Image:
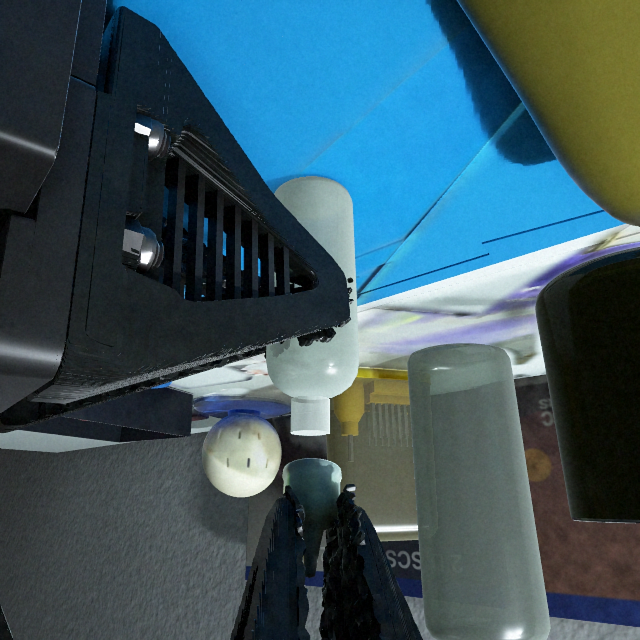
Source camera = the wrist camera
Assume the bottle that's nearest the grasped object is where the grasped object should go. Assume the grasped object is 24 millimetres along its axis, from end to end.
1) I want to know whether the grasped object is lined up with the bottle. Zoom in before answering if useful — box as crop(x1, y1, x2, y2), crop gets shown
crop(210, 350, 470, 610)
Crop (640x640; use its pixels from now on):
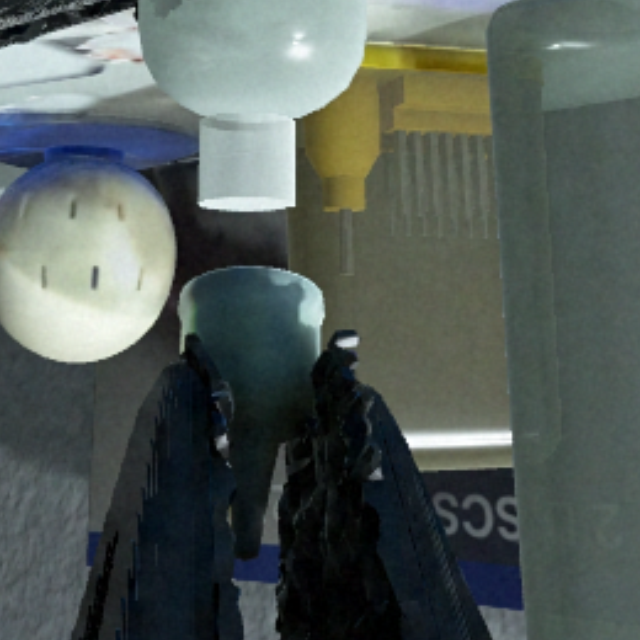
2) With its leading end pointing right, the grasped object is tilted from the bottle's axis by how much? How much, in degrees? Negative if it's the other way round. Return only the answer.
+1.1
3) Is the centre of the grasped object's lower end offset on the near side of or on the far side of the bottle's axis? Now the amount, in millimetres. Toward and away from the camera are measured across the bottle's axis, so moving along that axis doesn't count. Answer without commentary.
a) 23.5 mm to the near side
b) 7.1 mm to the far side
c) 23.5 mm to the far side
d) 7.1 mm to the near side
d
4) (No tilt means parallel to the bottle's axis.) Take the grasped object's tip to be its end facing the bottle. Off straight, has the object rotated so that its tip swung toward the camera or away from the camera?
Away from the camera
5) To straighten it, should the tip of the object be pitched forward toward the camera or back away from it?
The tip should be pitched forward toward the camera.
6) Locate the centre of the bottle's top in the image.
[246, 204]
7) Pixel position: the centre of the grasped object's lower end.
[251, 300]
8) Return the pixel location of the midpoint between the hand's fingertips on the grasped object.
[255, 379]
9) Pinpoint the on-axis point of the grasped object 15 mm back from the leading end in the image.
[248, 452]
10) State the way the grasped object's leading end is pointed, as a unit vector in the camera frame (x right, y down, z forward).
[0.01, -0.73, 0.68]
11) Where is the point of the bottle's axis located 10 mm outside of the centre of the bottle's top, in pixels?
[246, 299]
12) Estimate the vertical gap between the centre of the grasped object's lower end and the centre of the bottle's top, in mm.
10.6
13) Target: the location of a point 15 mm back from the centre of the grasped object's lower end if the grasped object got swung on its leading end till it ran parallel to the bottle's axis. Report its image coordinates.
[251, 461]
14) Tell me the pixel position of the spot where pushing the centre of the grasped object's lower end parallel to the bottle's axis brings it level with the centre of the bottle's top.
[251, 195]
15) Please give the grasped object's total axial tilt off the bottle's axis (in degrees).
22.1
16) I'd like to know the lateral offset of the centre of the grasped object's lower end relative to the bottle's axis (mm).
7.1
